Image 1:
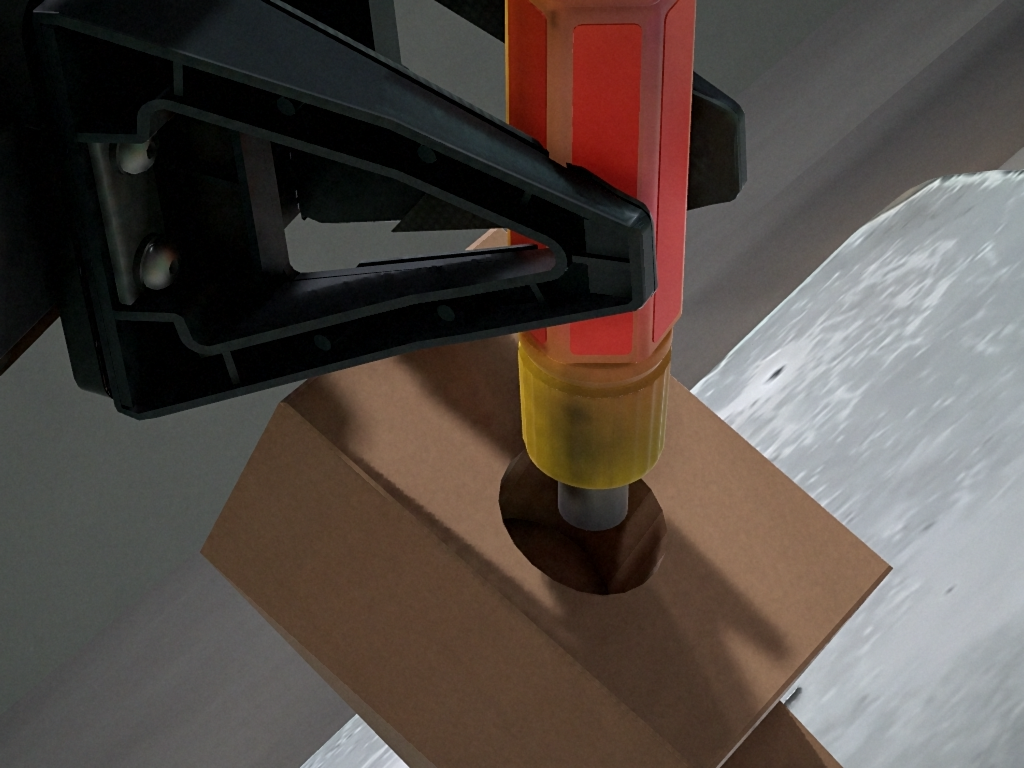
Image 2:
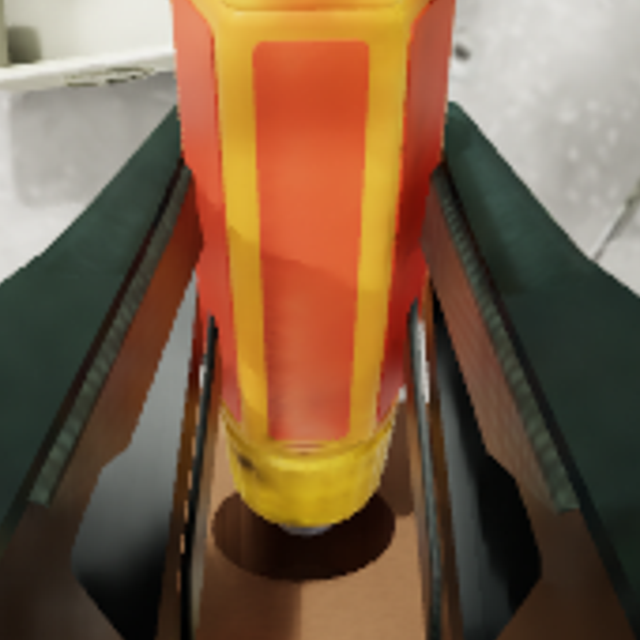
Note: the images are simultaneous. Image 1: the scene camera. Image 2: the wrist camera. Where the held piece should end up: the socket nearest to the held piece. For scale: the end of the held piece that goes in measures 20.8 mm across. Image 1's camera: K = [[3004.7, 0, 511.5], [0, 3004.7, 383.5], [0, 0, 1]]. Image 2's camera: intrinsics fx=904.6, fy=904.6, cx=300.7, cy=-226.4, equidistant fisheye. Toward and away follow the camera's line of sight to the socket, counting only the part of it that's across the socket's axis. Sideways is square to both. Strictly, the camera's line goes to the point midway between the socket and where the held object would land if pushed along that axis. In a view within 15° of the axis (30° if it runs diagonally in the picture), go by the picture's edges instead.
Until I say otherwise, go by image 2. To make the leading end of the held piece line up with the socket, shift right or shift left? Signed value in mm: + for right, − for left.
0
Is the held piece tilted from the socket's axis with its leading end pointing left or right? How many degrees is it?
0°
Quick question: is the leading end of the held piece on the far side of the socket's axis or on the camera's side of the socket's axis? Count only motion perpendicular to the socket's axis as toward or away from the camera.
far side
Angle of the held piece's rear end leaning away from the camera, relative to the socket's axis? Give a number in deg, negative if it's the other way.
-24
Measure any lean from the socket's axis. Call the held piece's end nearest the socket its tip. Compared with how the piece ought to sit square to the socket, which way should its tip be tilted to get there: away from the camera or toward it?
Toward it
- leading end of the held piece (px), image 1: (592, 510)
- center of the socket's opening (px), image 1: (583, 516)
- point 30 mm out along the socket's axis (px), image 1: (663, 401)
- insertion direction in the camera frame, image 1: [-0.36, 0.57, 0.74]
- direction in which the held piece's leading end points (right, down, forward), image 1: [0.00, 0.75, 0.67]
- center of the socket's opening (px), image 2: (303, 524)
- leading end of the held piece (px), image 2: (306, 508)
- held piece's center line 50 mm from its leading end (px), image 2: (307, 311)
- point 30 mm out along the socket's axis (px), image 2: (301, 365)
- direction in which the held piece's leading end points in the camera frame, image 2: [0.00, 0.96, 0.29]
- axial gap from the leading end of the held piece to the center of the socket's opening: 3 mm
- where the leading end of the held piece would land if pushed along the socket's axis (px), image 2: (306, 522)
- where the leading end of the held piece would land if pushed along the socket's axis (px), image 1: (585, 520)
